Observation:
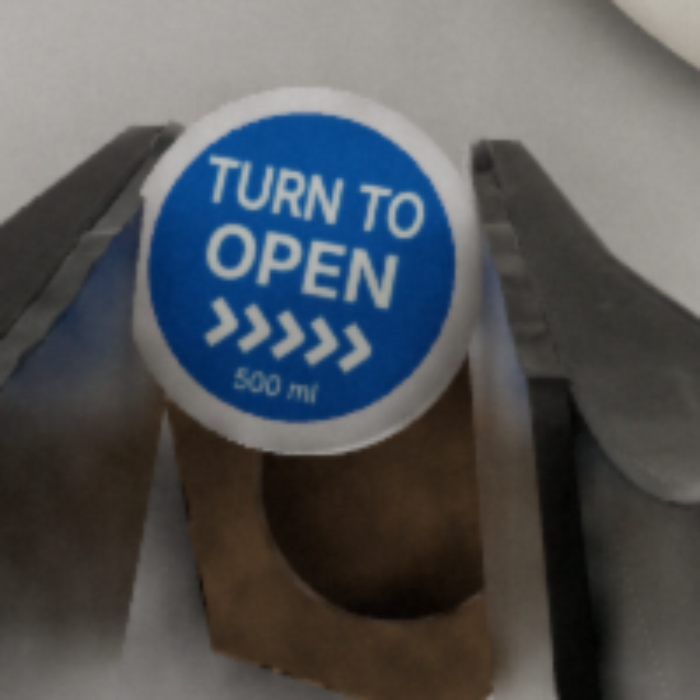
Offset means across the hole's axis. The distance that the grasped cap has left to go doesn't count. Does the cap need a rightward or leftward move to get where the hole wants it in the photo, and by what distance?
Rightward, 6.6 mm

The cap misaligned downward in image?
No

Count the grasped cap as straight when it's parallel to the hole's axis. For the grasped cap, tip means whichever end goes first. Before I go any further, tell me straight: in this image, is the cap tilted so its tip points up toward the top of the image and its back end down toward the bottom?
Yes

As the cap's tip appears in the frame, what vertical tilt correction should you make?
Tip tilted down
